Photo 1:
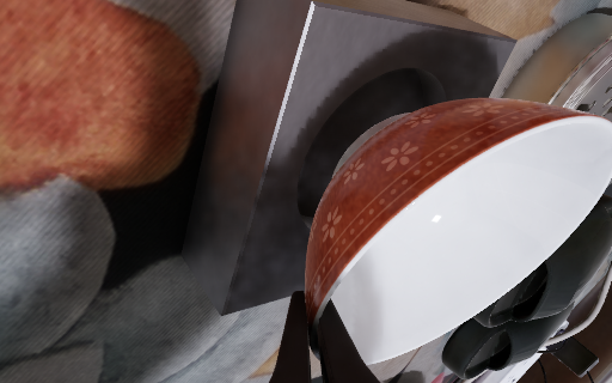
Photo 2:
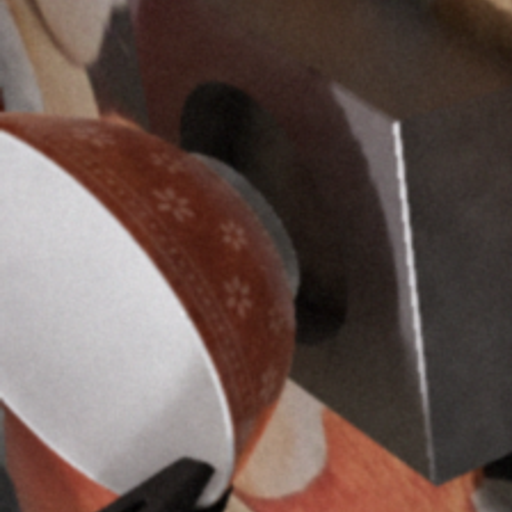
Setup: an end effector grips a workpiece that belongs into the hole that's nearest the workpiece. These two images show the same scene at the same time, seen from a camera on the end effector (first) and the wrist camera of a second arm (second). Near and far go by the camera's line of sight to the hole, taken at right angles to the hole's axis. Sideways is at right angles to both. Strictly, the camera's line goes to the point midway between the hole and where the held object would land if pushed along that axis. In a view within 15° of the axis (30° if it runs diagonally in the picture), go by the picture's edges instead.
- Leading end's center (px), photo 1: [384, 162]
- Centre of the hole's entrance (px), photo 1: [377, 159]
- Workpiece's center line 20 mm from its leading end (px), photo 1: [416, 200]
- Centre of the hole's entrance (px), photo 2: [262, 216]
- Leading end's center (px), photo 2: [234, 231]
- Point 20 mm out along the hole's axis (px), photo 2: [185, 242]
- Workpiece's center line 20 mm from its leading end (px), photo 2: [166, 267]
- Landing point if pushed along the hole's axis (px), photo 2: [257, 223]
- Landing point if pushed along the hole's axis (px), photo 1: [373, 154]
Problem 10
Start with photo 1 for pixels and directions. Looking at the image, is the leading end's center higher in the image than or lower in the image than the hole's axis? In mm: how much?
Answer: 0.8 mm higher
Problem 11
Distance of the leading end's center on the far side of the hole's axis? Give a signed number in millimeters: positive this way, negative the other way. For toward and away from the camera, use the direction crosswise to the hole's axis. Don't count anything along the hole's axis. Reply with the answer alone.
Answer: -4.1
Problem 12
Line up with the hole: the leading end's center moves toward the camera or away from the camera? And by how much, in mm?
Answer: 4.1 mm away
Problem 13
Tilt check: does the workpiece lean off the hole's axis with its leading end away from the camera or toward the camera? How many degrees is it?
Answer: 0°
